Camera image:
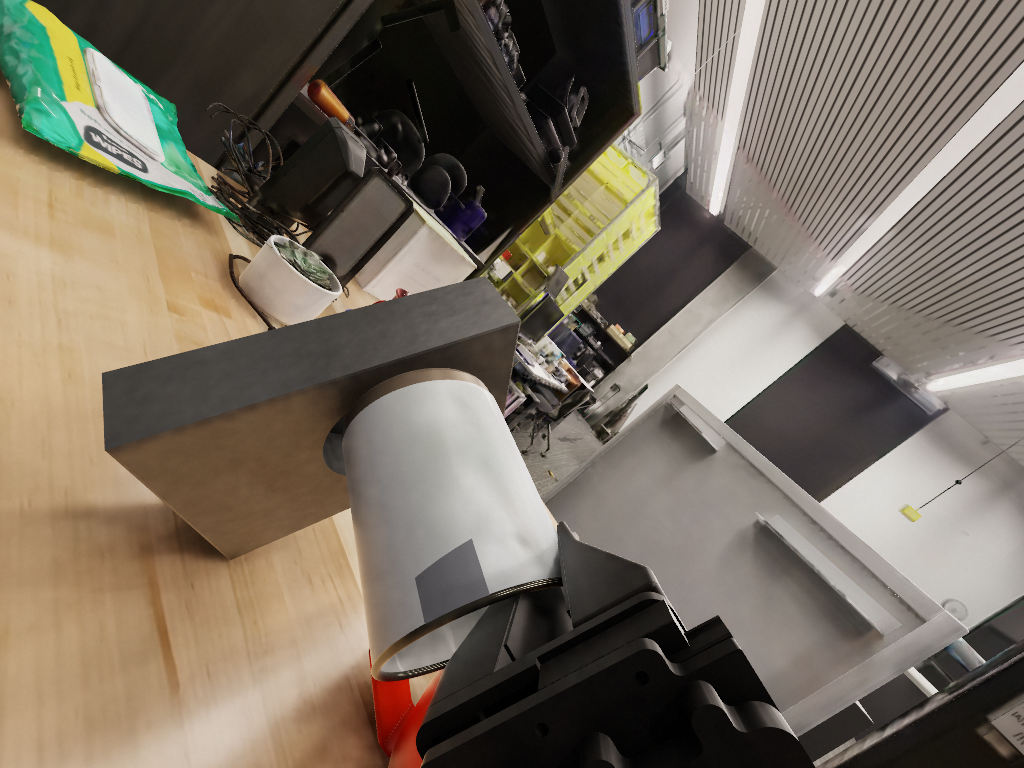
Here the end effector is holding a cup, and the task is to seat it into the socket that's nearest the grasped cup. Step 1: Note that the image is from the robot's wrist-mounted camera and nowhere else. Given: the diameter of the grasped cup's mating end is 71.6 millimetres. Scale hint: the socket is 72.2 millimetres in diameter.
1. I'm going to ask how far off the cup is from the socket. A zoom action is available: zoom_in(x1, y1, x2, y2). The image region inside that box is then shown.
zoom_in(150, 90, 690, 630)
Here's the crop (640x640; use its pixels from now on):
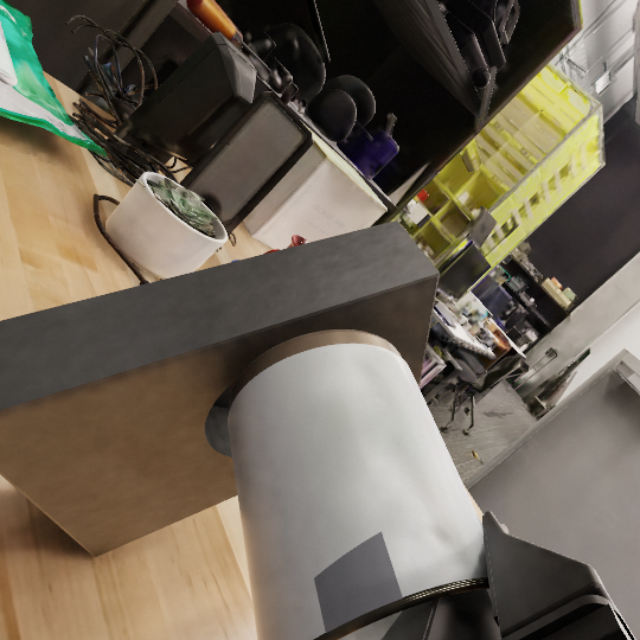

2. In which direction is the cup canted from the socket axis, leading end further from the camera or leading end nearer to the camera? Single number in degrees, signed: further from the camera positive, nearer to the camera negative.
4

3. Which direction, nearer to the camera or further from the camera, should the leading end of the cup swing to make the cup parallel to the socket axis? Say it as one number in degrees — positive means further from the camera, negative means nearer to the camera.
-4

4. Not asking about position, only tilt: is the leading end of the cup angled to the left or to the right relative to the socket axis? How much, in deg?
right, 9°

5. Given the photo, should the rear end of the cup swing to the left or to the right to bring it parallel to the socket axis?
right

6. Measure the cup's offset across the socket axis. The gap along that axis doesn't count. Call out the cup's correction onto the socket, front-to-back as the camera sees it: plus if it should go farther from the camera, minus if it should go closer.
+17 mm

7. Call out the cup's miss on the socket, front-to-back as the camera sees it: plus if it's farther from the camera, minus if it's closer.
-17 mm

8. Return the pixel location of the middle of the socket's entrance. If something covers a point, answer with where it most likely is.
(293, 405)

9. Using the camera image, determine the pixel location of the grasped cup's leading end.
(319, 387)

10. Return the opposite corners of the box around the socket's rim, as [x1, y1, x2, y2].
[204, 345, 369, 458]

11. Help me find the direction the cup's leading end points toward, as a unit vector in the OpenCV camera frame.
[-0.36, -0.72, 0.60]

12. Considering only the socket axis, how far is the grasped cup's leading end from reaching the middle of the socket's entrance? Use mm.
9 mm

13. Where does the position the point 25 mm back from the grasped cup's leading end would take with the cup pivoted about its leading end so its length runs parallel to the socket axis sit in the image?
(346, 436)

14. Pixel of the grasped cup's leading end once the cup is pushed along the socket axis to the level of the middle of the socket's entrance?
(311, 370)

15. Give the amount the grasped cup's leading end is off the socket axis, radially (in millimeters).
21 mm
